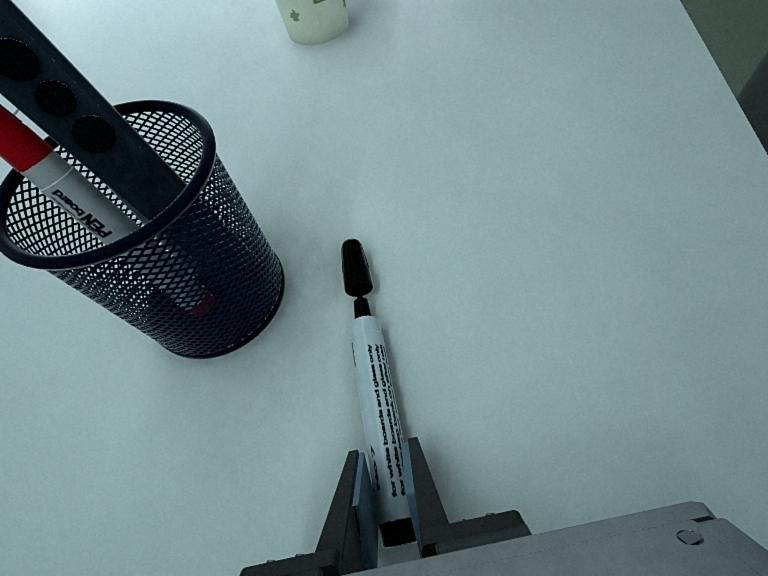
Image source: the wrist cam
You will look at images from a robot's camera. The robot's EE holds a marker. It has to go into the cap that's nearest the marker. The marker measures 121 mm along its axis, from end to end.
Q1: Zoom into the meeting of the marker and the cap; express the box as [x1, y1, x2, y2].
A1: [300, 250, 400, 350]
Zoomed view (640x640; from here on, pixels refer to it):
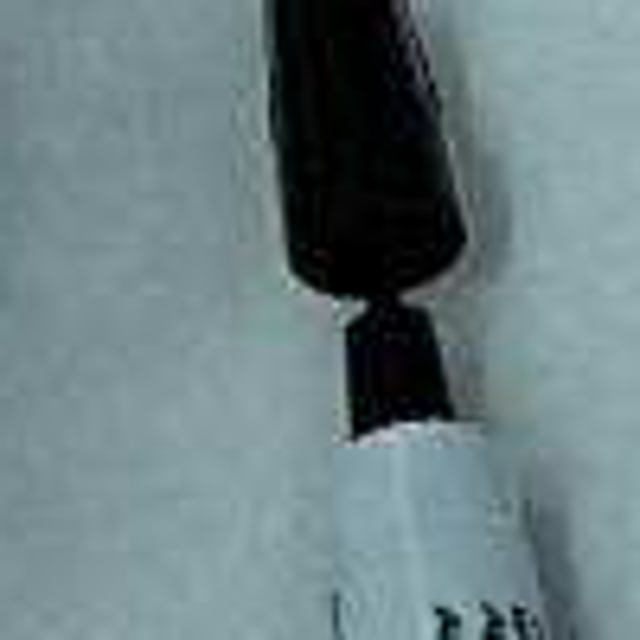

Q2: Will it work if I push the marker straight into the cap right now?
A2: Yes. It's lined up and straight, so push it straight in.

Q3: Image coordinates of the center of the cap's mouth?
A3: [379, 252]

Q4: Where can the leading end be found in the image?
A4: [378, 271]

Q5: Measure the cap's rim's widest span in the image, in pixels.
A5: 156 px

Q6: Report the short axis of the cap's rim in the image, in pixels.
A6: 83 px

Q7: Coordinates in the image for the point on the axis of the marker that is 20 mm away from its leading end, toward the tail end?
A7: [412, 471]

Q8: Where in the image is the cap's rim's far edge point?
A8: [386, 292]

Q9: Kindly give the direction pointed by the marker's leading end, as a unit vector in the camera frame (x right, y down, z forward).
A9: [-0.17, -0.82, 0.55]

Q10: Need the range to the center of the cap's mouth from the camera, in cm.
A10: 23.0 cm

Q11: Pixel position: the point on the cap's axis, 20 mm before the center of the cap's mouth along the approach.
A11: [415, 454]

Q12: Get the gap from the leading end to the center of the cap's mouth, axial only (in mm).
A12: 1 mm

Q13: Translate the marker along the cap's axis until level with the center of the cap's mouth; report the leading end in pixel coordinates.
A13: [376, 262]

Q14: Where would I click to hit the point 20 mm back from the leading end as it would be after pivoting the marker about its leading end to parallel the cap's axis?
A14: [414, 473]

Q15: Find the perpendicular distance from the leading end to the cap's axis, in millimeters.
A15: 2 mm
